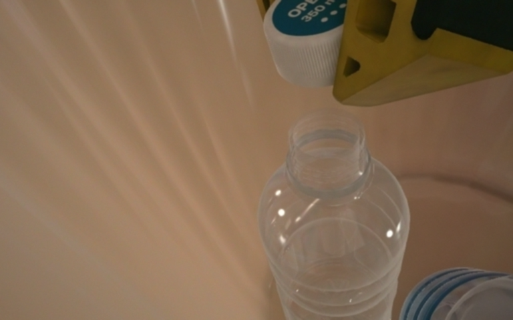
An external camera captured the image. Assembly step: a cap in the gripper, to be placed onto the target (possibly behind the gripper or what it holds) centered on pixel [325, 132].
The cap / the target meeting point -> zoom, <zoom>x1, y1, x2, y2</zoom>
<zoom>190, 0, 430, 240</zoom>
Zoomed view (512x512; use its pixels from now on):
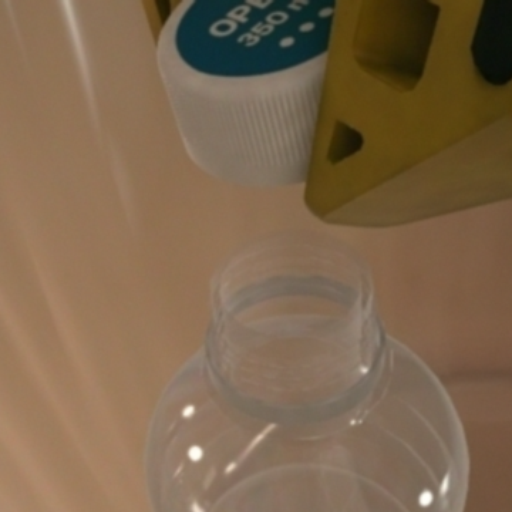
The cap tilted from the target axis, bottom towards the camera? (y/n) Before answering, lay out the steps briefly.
If it were straight, the cap would be seen about 55° from end-on
It's seen about 53° from end-on
Its rear end leans 55 - 53 = 2° towards the camera, so its bottom points away from the camera
Answer: No
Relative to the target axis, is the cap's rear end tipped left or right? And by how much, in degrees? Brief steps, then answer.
Bottom at (292, 108)
10 mm back along its center line: (277, 45)
If it were straight, that would be at (288, 41)
The difference has a component of 11.5 px left
At about 8.04 px/mm, that's 11.5 / 8.04 = 1.4 mm
Its rear end leans asin(1.4 / 10) = 8° that way, so its bottom points right
Answer: 8 deg left
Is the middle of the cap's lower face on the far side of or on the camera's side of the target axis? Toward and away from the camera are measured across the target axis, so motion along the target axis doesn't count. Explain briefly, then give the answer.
Bottom at (292, 108), target at (289, 282)
Gap along the axis ≈ 30.8 mm
Pushed straight on, it lands at (300, 270)
Its miss has a component of 11.6 px away from the camera
Scale that way ≈ 4.45 px/mm
Offset = 11.6 / 4.45 = 2.6 mm
Answer: Far side
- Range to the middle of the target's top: 14.3 cm
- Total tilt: 9 deg
